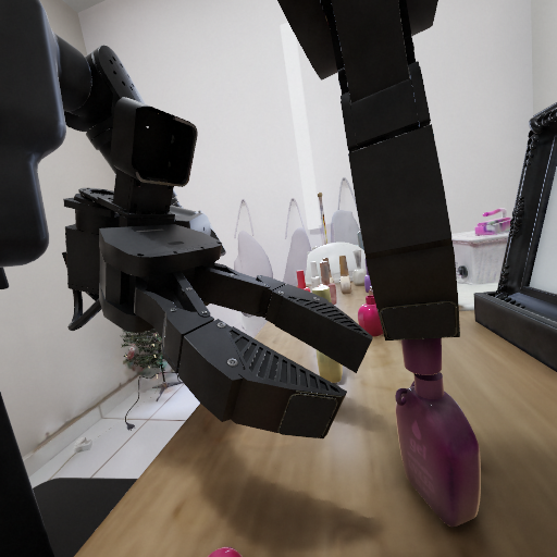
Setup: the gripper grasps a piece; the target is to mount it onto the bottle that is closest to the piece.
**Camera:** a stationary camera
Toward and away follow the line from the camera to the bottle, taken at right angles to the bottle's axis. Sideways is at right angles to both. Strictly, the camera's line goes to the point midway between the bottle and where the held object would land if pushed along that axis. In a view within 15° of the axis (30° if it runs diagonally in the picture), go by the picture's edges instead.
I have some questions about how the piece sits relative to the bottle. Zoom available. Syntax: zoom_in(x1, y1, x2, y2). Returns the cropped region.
zoom_in(370, 290, 480, 400)
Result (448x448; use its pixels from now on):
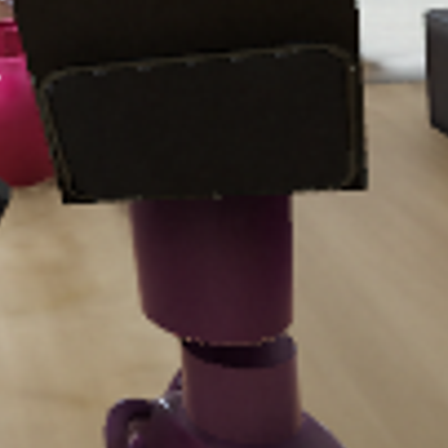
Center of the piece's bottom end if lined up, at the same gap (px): (234, 316)
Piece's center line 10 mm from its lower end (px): (208, 229)
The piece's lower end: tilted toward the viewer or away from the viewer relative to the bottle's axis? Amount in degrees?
Toward, 1.1°
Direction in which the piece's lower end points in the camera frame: [0.14, 0.98, 0.13]
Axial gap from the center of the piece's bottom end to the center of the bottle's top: 3 mm
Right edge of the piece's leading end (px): (294, 320)
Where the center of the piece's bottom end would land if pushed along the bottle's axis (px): (216, 338)
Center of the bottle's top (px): (236, 341)
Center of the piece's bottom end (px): (214, 314)
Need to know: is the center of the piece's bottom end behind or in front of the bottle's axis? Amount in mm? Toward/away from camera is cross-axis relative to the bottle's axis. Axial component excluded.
0 mm
